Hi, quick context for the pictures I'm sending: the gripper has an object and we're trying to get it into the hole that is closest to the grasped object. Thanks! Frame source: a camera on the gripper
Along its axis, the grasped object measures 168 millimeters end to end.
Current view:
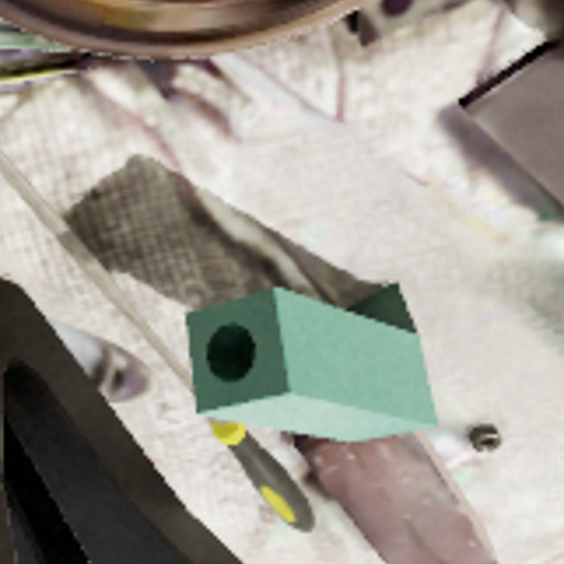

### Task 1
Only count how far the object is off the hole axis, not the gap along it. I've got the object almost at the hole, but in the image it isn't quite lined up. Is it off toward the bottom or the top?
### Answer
bottom

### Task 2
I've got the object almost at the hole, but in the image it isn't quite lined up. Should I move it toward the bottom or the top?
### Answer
top

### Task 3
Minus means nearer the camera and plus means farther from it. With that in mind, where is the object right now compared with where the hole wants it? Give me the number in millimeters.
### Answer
-12 mm

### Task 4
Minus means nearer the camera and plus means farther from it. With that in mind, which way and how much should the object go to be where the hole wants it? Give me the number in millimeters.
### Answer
+12 mm
